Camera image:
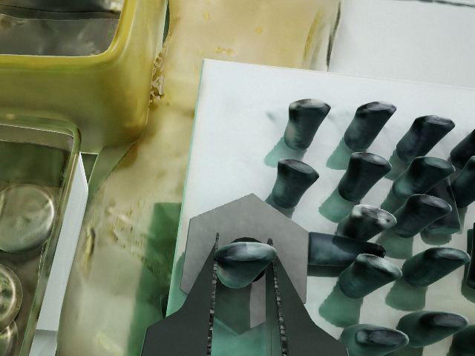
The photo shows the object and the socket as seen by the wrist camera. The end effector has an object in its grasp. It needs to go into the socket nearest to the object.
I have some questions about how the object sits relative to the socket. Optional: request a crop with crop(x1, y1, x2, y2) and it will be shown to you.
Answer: crop(150, 190, 290, 330)
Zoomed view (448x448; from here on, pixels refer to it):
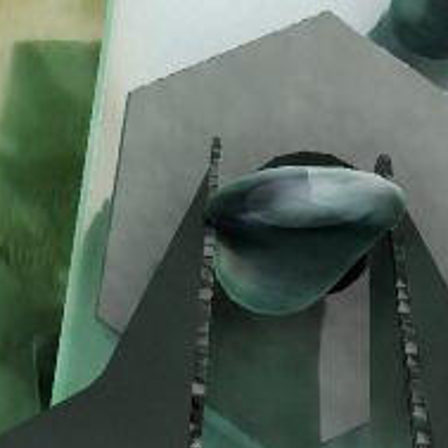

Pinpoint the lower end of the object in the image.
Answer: (274, 250)

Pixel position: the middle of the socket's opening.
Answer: (308, 222)

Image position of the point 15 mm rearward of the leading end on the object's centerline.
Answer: (294, 224)

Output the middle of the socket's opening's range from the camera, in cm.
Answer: 12.3 cm

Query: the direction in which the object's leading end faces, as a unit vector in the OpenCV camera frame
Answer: [-0.10, 0.33, 0.94]

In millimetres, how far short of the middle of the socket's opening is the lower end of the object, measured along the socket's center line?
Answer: Hard to tell when looking along the axis: probably 0 to 10 mm. A side view would help.

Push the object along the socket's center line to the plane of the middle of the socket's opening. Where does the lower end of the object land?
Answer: (273, 255)

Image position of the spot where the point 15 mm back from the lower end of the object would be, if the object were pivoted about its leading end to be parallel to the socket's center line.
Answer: (285, 217)

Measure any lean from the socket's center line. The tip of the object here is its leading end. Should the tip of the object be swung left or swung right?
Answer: It should be swung right.

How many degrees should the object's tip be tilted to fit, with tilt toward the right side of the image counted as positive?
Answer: 3°

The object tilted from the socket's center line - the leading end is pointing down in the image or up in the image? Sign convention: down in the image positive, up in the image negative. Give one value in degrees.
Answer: -2

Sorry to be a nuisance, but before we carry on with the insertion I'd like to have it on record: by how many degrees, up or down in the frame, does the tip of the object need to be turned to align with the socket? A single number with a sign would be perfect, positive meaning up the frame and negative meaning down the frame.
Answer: -2°

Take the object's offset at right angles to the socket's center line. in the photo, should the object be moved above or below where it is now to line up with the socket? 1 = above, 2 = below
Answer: 1

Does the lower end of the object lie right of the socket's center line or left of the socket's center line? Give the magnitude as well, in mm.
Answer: left, 3.1 mm
